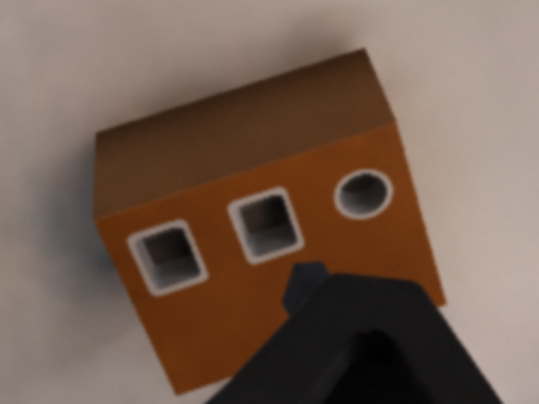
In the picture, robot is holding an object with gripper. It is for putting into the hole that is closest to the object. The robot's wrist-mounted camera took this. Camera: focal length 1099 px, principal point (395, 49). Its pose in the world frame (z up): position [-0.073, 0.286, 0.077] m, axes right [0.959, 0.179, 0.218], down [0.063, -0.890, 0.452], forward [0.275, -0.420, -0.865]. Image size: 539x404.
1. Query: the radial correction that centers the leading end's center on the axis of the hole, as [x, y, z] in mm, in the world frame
[-3.0, -3.4, 0.0]

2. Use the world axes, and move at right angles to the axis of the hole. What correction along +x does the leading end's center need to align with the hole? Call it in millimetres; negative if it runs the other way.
-3.0

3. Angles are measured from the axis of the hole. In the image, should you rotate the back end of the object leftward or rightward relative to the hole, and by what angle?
Leftward, 13°

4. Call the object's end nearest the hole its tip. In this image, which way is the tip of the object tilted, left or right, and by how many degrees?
Left, 13 degrees

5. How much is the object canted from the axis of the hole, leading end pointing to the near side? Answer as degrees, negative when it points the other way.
6

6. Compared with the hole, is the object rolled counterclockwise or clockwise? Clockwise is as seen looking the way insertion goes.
Clockwise

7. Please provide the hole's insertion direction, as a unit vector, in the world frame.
[0.00, 0.00, -1.00]

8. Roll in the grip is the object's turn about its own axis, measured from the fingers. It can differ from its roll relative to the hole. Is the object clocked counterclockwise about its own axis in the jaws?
No

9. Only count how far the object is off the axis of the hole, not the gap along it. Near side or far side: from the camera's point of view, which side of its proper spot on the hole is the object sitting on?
Near side

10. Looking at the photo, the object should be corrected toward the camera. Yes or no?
No

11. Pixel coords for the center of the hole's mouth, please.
(266, 226)

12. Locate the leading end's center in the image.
(302, 283)

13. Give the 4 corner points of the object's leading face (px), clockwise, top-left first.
(294, 262), (324, 261), (310, 303), (280, 305)

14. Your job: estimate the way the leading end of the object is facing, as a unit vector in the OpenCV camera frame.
[-0.45, -0.48, 0.76]

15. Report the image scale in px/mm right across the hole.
5.7

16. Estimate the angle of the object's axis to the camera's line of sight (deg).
48

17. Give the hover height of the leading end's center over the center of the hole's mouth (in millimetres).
20.2

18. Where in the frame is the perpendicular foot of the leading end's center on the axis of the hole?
(281, 300)

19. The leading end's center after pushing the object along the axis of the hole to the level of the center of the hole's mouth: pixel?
(285, 210)

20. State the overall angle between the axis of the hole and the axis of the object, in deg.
15
